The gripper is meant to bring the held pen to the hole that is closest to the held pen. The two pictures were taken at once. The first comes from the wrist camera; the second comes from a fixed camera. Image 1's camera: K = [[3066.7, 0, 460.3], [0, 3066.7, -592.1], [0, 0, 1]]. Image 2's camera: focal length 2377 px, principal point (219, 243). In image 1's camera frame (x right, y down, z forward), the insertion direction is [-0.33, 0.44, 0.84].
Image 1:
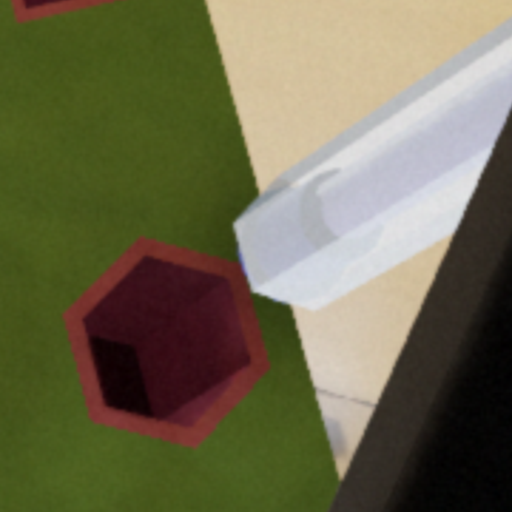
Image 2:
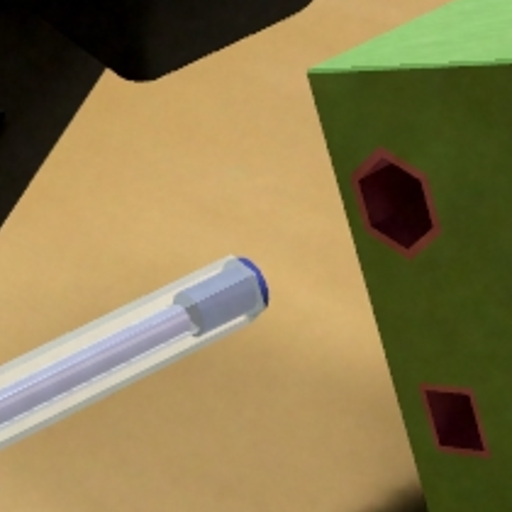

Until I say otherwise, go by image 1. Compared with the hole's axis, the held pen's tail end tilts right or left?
right
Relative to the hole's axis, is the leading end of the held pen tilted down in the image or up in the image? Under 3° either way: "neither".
neither
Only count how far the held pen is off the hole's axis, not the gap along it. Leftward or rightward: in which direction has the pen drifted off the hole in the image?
Rightward
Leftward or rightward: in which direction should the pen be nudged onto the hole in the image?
Leftward
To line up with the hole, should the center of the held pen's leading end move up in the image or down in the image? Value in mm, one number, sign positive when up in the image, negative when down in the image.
-1.3
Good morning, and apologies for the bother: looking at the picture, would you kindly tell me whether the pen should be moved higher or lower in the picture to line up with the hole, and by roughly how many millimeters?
Lower, by 1.3 mm
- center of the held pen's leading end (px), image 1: (288, 255)
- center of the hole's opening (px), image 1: (167, 340)
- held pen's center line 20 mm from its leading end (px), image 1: (418, 175)
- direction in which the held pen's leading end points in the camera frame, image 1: [-0.40, 0.44, 0.80]
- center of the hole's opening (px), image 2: (395, 203)
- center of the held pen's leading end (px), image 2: (250, 280)
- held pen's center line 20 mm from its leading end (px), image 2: (106, 351)
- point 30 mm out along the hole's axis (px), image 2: (206, 304)
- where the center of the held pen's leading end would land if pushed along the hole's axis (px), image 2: (383, 208)
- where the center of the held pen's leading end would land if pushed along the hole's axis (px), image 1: (195, 321)
